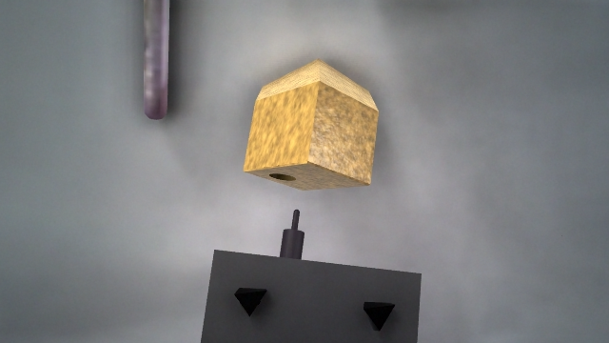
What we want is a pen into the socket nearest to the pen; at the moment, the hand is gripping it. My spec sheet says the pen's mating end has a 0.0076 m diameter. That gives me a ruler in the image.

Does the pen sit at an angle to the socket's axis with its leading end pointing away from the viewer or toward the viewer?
away

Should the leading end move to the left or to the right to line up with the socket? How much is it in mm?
left, 6.9 mm
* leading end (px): [297, 209]
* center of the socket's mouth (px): [282, 177]
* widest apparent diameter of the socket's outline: 27 px
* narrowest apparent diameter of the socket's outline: 6 px
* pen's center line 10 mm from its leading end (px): [293, 236]
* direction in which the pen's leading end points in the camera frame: [0.13, -0.93, 0.35]
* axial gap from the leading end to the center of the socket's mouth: 10.7 mm
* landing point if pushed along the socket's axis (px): [301, 180]
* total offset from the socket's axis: 6.9 mm
